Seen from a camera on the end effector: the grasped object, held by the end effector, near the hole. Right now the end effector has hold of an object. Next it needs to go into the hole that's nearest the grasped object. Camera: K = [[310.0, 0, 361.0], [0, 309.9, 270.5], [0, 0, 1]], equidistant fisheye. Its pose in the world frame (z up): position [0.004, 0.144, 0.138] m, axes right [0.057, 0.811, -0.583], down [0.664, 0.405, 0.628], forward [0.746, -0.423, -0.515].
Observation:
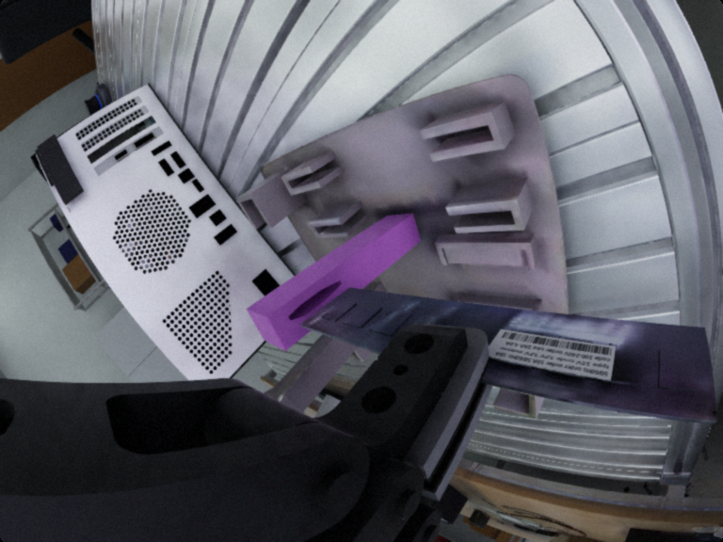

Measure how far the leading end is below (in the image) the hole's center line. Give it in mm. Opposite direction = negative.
1.7
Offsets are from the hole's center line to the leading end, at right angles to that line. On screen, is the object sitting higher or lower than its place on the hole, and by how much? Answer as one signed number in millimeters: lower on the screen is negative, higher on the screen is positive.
-1.7 mm
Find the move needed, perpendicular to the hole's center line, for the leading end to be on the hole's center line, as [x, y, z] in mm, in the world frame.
[-0.9, -0.5, -1.4]
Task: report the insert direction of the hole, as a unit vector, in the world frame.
[0.46, -0.89, 0.00]
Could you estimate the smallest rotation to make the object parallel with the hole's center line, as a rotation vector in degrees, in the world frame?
[0, 0, 0]
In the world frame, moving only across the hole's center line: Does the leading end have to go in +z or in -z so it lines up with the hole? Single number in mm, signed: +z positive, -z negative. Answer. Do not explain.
-1.4
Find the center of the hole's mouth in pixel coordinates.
[316, 299]
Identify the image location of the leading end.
[326, 306]
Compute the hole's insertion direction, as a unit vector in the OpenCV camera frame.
[-0.69, -0.05, 0.72]
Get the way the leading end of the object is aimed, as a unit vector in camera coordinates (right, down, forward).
[-0.69, -0.06, 0.72]
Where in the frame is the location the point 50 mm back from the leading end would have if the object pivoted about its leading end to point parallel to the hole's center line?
[425, 327]
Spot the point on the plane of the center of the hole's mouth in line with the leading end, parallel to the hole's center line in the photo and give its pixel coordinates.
[315, 303]
